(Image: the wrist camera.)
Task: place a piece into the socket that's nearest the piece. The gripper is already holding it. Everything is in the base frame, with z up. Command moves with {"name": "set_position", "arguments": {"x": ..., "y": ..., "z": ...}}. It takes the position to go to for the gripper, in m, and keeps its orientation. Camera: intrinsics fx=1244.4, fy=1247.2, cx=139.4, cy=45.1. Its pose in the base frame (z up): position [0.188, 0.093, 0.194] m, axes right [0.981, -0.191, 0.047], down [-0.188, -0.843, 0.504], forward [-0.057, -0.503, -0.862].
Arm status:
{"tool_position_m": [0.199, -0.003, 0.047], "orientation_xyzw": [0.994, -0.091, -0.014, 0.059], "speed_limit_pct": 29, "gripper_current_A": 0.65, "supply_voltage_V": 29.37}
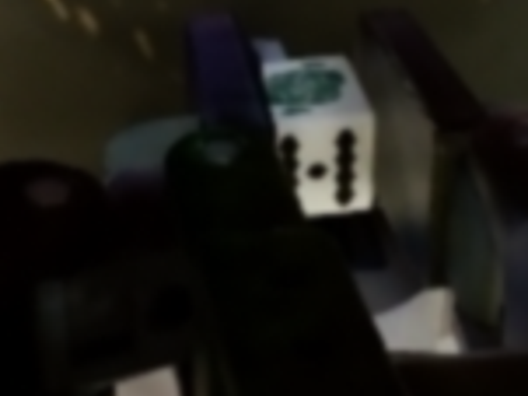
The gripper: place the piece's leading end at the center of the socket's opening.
{"name": "set_position", "arguments": {"x": 0.198, "y": -0.010, "z": 0.047}}

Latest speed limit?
29%

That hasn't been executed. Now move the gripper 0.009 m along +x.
{"name": "set_position", "arguments": {"x": 0.208, "y": -0.003, "z": 0.047}}
